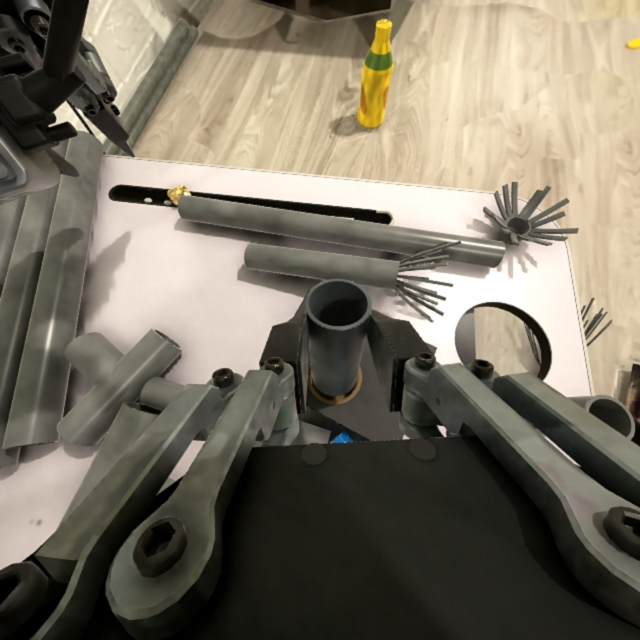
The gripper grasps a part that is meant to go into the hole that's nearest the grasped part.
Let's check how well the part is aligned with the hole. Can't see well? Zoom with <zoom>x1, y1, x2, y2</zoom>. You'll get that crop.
<zoom>240, 250, 430, 440</zoom>
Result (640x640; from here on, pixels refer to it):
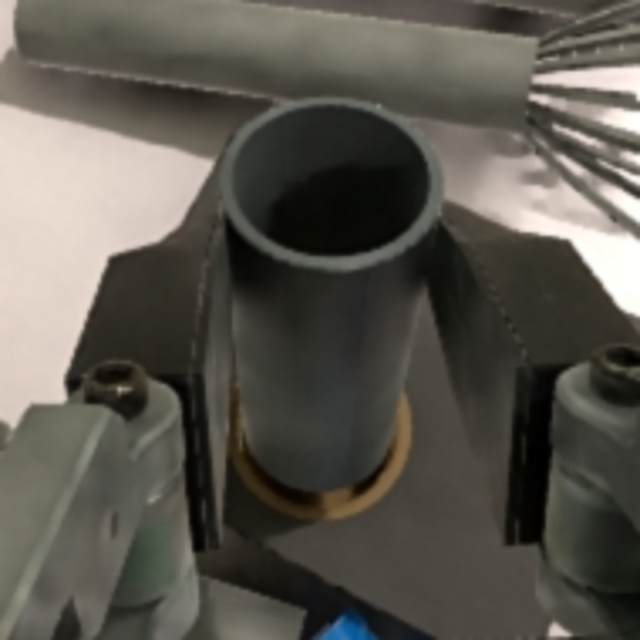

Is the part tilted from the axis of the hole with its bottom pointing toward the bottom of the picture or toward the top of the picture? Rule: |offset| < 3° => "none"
down

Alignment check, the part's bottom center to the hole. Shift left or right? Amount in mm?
0.1 mm right
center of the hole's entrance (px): (318, 423)
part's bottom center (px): (318, 419)
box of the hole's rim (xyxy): [237, 343, 399, 507]
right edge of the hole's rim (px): (399, 422)
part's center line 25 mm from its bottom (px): (321, 356)
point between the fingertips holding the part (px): (322, 213)
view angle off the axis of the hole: 8°
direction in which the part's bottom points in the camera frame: [0.02, 0.59, 0.81]

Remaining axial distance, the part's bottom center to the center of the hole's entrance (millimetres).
Hard to tell from nearly end-on: about 3 to 23 mm. A look from the side would settle it.
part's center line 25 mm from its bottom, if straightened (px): (321, 398)
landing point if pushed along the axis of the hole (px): (317, 424)
